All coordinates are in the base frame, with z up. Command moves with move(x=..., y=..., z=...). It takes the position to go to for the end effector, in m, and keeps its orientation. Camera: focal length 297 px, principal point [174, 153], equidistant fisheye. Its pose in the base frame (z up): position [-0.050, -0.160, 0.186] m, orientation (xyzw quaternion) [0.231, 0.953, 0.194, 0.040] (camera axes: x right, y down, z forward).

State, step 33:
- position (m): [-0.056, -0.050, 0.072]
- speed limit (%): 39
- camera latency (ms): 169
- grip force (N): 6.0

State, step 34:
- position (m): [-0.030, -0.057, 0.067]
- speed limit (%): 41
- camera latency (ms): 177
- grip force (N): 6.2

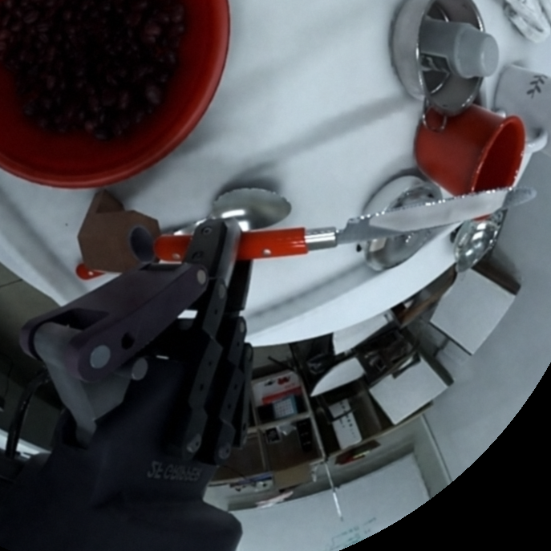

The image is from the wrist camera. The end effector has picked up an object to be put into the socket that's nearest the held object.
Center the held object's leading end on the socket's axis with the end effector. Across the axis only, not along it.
move(x=-0.028, y=-0.065, z=0.071)

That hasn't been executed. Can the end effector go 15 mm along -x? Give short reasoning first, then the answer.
Now at [-0.030, -0.057, 0.067]
Move by [-0.015, 0.000, 0.000]
x: -0.030 - 0.015 = -0.045
y: -0.057 + 0.000 = -0.057
z: 0.067 + 0.000 = 0.067
Answer: move(x=-0.045, y=-0.057, z=0.067)

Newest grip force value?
6.2 N

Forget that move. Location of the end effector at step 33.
[-0.056, -0.050, 0.072]
